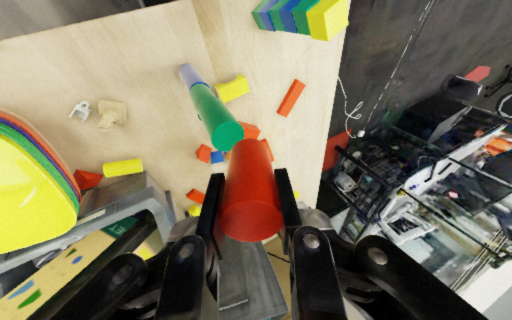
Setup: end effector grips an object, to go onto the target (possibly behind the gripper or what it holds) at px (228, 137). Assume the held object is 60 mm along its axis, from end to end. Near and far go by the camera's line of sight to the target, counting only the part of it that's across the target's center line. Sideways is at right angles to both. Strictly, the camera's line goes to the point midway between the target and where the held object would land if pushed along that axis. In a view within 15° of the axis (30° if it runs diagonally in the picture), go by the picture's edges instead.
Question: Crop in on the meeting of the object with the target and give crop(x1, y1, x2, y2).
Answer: crop(150, 70, 350, 270)
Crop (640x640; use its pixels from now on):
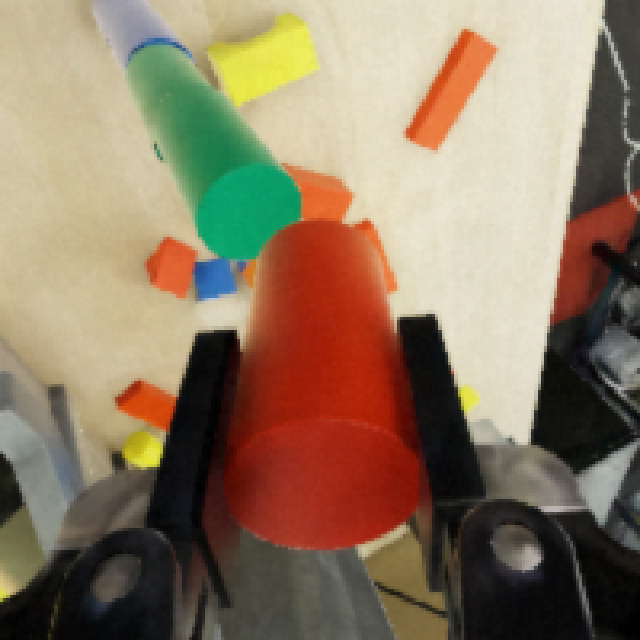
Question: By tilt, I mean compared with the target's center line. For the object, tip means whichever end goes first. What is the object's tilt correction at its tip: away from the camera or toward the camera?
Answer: The tip needs 17° toward the camera.
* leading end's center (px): [319, 274]
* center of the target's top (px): [251, 216]
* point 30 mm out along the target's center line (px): [293, 282]
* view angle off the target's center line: 36 degrees
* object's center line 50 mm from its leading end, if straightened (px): [435, 443]
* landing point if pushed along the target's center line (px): [275, 211]
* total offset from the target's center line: 6.7 mm
